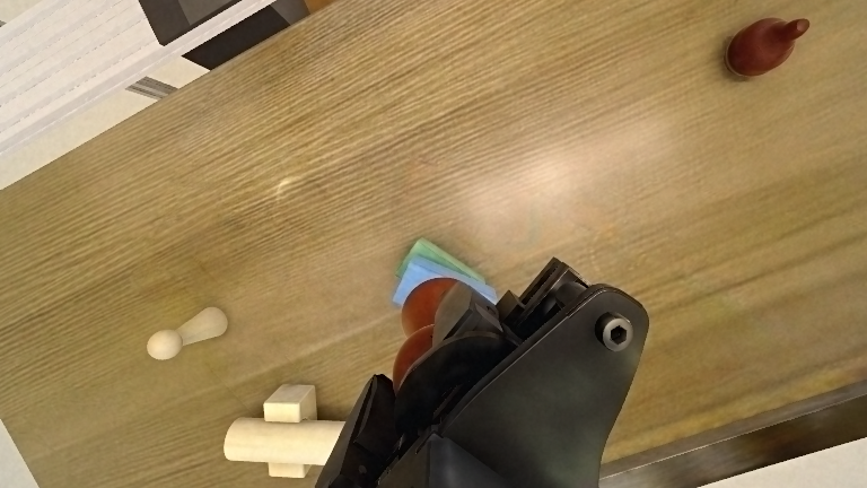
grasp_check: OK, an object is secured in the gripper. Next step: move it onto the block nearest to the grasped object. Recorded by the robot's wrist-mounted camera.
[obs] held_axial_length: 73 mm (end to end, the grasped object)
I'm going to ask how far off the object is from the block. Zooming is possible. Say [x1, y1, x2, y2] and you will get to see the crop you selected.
[360, 140, 590, 370]
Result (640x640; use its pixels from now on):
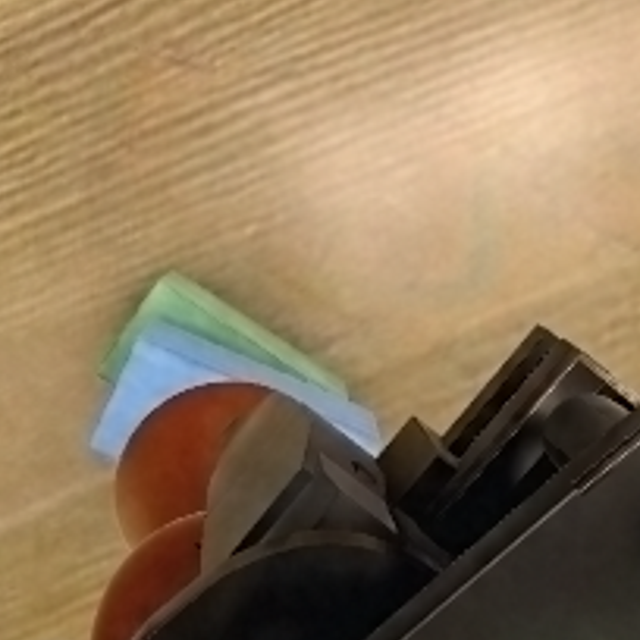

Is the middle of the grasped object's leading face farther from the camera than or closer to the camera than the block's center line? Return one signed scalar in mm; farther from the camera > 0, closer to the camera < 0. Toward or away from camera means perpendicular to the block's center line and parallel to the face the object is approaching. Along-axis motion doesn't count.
-7.2

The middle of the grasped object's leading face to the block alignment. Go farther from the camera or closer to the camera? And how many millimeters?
farther, 7.2 mm
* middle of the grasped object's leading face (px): (231, 493)
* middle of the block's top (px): (232, 447)
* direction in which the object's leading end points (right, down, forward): [0.03, -0.12, 0.99]
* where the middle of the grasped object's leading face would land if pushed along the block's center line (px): (248, 418)
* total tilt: 4°
